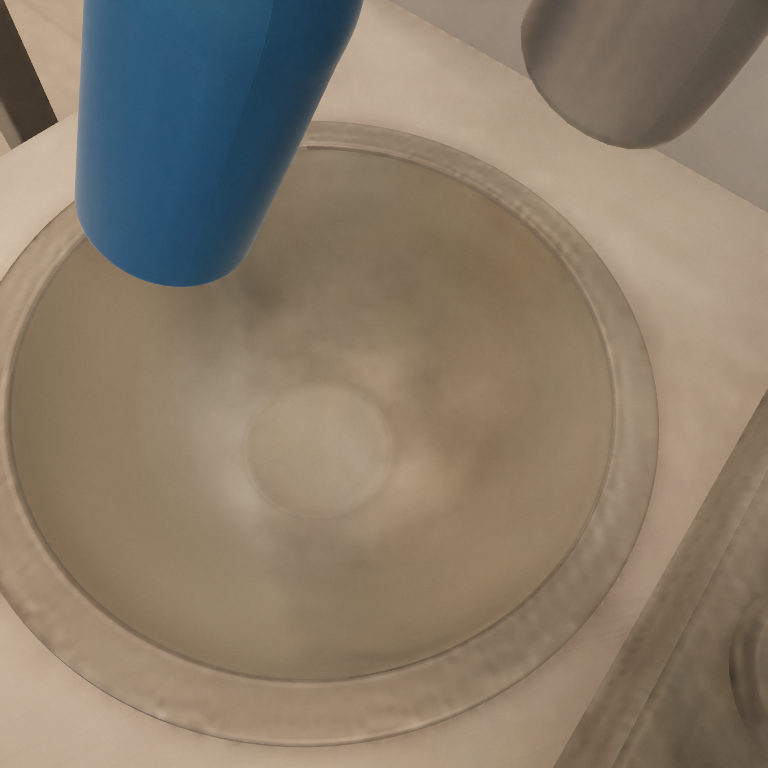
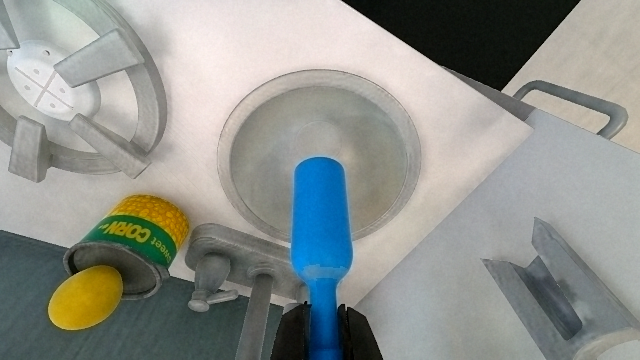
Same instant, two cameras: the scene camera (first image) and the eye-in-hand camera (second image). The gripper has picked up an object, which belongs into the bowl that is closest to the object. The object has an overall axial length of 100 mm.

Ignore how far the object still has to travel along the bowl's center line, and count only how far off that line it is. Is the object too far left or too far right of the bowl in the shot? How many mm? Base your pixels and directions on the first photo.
Left, 27.0 mm
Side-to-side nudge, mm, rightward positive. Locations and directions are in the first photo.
27.0 mm
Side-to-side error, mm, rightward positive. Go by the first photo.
-27.0 mm
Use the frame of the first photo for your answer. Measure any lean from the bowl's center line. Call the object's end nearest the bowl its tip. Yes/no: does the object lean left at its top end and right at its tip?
no
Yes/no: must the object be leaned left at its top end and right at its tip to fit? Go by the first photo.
yes
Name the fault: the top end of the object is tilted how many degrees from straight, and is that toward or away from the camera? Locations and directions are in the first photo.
8 degrees toward the camera
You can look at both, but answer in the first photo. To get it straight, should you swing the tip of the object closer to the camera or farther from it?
closer
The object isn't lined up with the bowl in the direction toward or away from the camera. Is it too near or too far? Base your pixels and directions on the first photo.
Too far
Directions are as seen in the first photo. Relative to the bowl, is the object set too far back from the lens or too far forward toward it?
Too far back from the lens, 11.5 mm.
